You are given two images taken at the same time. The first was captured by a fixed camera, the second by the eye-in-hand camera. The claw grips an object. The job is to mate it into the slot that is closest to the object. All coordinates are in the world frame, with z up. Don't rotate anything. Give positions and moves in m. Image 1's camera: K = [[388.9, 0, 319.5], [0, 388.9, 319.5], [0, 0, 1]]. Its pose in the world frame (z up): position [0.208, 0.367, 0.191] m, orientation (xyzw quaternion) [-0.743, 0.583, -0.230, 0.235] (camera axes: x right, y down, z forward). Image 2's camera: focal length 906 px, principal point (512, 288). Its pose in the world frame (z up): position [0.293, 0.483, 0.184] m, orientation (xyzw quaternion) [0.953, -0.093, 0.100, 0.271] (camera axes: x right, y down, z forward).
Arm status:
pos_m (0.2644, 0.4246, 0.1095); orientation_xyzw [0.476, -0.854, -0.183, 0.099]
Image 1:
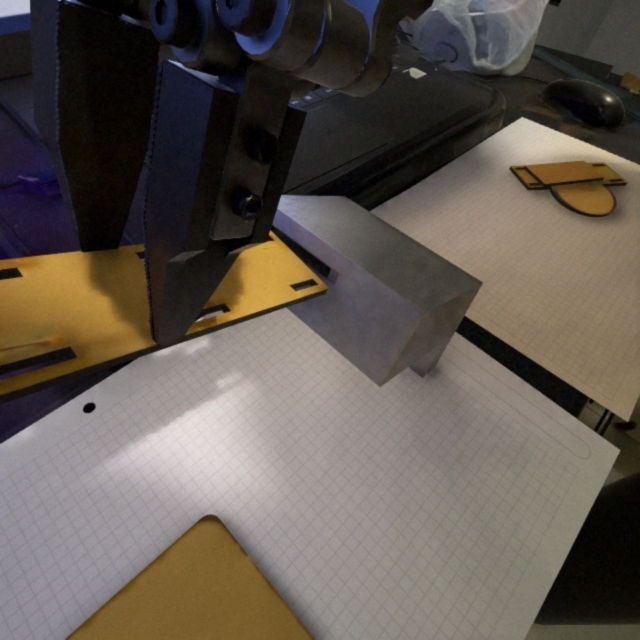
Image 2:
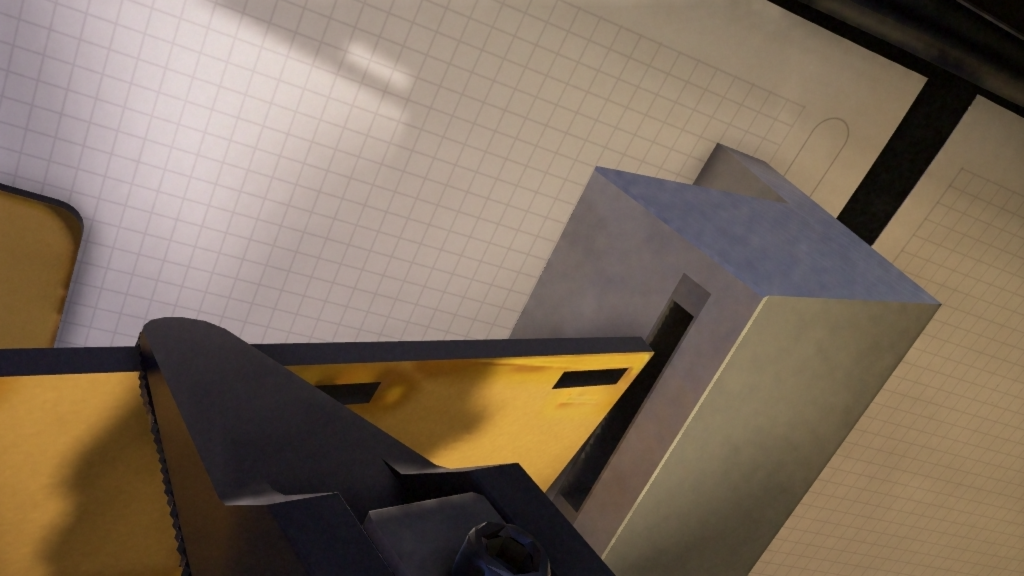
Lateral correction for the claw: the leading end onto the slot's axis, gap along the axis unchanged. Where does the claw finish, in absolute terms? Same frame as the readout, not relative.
(0.2678, 0.4282, 0.1115)
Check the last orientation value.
[0.476, -0.854, -0.183, 0.099]
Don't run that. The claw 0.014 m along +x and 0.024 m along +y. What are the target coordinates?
(0.2784, 0.4486, 0.1095)
